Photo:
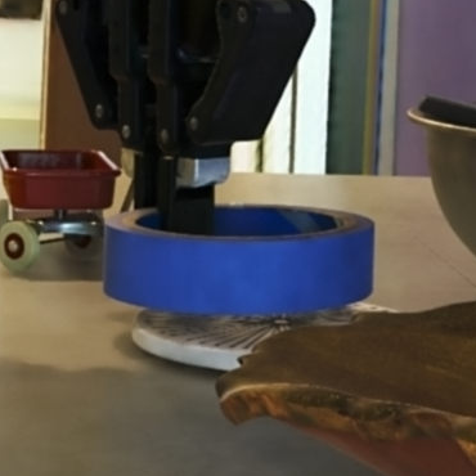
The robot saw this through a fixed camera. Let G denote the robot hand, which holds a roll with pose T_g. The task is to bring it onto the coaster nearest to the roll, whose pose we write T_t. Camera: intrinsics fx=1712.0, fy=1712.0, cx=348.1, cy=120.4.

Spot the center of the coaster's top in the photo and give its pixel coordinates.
(282, 322)
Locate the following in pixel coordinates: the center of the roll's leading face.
(239, 288)
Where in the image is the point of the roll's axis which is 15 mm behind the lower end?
(239, 246)
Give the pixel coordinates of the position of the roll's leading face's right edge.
(373, 289)
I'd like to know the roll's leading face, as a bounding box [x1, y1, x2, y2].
[103, 266, 372, 315]
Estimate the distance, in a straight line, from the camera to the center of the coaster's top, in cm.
60.3 cm
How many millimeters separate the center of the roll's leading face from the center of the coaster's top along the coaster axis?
10 mm
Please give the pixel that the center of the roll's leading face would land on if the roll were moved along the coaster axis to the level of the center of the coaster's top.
(238, 316)
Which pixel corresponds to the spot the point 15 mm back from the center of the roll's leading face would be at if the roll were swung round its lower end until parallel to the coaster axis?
(240, 246)
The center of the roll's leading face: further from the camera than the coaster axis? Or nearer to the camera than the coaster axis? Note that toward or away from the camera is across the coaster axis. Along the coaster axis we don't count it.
further
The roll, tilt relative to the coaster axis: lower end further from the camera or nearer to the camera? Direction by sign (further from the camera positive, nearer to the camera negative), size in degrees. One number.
0.1
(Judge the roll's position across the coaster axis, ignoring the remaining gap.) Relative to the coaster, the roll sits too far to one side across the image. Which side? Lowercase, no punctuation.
left
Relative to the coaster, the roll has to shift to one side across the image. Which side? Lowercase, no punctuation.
right
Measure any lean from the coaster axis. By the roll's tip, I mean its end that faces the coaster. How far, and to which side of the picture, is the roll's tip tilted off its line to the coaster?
1.7° to the right
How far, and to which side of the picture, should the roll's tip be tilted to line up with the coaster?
1.7° to the left
